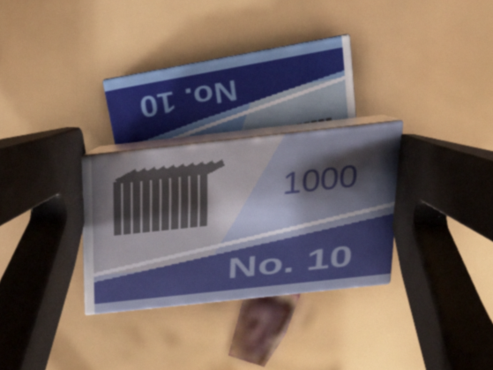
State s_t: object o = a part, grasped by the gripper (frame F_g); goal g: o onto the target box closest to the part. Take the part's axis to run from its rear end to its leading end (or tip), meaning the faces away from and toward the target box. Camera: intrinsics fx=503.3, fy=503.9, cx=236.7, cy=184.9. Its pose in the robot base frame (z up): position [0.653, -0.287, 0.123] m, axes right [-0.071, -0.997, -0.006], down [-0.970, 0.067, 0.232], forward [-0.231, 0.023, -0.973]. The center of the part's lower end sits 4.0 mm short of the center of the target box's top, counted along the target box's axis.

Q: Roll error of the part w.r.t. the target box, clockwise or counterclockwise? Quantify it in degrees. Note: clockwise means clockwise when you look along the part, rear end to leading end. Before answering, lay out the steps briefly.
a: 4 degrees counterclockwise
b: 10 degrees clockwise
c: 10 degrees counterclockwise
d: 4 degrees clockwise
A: Across its leading end, its midline runs from (91, 220) to (384, 189)
Matched to the target box, that would run from (93, 230) to (383, 179)
So it's rolled about 4° clockwise
Answer: d
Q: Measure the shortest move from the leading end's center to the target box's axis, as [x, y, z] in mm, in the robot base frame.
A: [14.3, -0.7, 0.0]
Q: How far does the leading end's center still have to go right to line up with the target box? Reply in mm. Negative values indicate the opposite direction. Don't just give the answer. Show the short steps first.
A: Leading end at (237, 205), target box at (235, 137)
Gap along the axis ≈ 4.0 mm
Pushed straight on, it lands at (237, 200)
Its miss has a component of 1.3 px right
Scale that way ≈ 4.51 px/mm
Offset = 1.3 / 4.51 = 0.3 mm
Answer: -0.3
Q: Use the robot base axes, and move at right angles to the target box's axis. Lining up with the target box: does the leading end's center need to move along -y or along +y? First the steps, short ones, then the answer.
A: Move right ≈ -0.3 mm, along [-0.07, -1.00, 0.00]
Move toward the bottom of the picture ≈ -14.3 mm, along [-1.00, 0.07, 0.00]
y: -0.3 × -1.0 + -14.3 × 0.07 = -0.7 mm
Answer: -y
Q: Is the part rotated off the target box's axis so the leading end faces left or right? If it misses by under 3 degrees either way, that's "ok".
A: ok
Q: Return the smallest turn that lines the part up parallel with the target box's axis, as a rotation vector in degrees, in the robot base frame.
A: [-1, -1, 0]
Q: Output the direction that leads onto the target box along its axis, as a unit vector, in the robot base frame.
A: [0.00, 0.00, -1.00]
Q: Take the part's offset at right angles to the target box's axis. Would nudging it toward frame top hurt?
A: No
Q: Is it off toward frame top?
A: No
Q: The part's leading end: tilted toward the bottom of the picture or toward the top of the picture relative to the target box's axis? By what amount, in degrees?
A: Down, 1 degree
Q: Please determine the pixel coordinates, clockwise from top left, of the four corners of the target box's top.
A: (95, 78), (350, 32), (369, 192), (131, 231)
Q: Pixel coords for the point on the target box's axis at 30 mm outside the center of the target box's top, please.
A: (234, 163)
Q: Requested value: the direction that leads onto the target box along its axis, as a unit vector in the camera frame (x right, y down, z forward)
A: [0.01, -0.23, 0.97]
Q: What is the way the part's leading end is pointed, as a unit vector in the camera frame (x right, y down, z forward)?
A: [-0.01, -0.21, 0.98]
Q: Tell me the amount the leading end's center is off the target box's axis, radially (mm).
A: 14.3 mm
